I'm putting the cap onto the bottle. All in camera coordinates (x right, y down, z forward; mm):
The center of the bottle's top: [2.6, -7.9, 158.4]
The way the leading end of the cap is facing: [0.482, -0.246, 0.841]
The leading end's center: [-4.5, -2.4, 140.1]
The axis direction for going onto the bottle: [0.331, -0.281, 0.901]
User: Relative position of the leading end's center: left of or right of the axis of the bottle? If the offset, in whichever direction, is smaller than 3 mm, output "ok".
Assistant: ok
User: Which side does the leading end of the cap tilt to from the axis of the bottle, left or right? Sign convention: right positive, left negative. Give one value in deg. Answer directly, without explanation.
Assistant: 10
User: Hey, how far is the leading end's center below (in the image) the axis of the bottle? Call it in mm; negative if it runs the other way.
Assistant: -0.2
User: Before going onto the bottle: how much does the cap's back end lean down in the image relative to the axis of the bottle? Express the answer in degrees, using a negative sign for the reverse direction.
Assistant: -1
